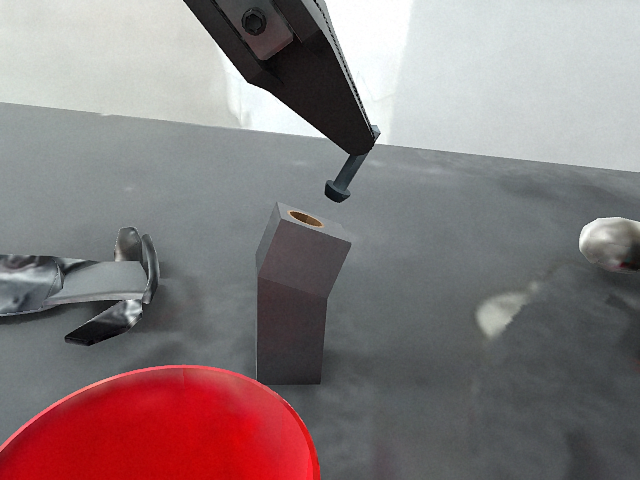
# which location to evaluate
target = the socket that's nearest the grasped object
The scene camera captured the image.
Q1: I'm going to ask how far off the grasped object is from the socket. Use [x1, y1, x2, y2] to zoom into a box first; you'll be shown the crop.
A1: [210, 80, 440, 310]
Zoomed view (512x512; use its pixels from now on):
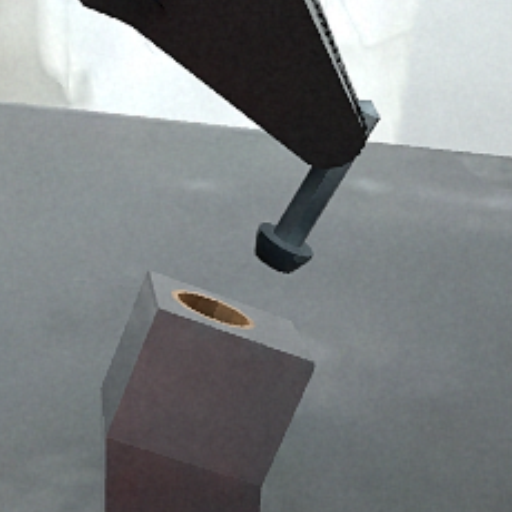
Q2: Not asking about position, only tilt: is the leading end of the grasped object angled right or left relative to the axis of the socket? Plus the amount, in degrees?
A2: 7 degrees left
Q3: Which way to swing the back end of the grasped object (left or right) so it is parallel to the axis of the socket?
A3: Left
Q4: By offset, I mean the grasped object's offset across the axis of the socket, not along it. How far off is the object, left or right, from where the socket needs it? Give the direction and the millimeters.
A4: 4.5 mm right
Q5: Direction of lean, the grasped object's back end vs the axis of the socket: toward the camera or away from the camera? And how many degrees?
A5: 9 degrees toward
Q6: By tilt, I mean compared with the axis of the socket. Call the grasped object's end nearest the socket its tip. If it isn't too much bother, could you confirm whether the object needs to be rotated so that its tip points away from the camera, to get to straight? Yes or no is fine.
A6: No
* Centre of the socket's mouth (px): [213, 309]
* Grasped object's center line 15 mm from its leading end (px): [333, 162]
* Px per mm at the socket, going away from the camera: 1.9
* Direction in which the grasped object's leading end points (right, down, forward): [-0.48, 0.78, 0.40]
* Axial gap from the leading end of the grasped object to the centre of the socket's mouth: 8.5 mm
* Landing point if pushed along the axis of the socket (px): [245, 325]
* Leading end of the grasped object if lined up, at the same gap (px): [239, 248]
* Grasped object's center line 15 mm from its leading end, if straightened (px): [319, 152]
